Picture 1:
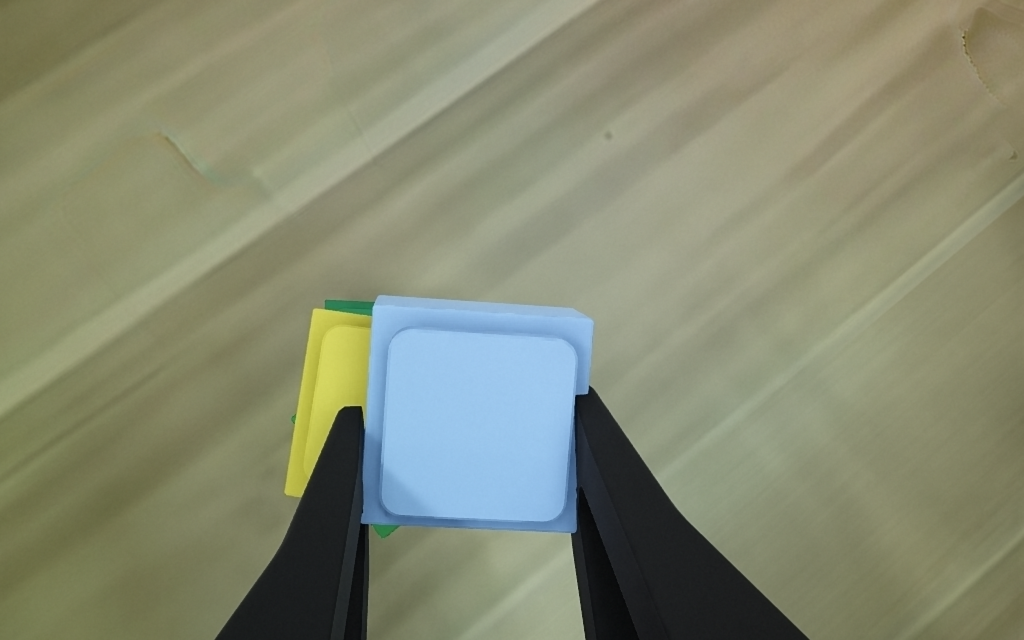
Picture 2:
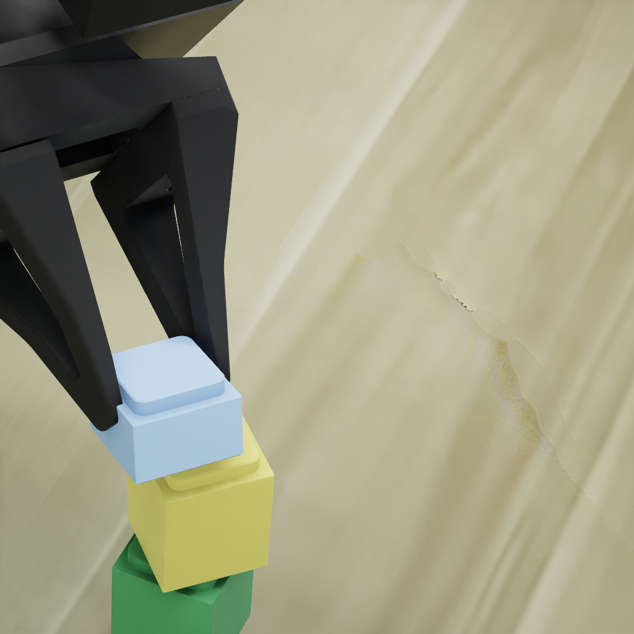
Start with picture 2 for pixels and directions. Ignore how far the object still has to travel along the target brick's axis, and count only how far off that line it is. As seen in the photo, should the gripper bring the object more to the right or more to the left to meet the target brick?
It should bring it more to the right.

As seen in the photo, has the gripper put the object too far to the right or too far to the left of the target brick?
It has put it too far to the left.

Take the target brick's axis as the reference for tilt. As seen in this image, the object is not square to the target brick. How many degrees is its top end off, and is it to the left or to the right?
4.0 degrees, to the left

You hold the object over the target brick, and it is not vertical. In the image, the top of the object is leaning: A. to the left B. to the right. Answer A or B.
A

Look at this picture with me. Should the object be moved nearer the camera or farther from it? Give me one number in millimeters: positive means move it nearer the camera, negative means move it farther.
-8 mm

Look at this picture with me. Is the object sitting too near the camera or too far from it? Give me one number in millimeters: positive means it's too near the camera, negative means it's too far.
+8 mm

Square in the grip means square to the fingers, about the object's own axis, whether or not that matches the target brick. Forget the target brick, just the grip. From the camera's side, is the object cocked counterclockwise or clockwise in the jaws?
clockwise

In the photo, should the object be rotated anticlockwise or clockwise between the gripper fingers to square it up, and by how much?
It should be rotated 5.9° anticlockwise between the fingers.

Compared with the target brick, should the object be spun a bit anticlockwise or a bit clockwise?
clockwise

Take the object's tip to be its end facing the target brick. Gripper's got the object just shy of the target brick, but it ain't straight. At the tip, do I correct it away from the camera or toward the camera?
Away
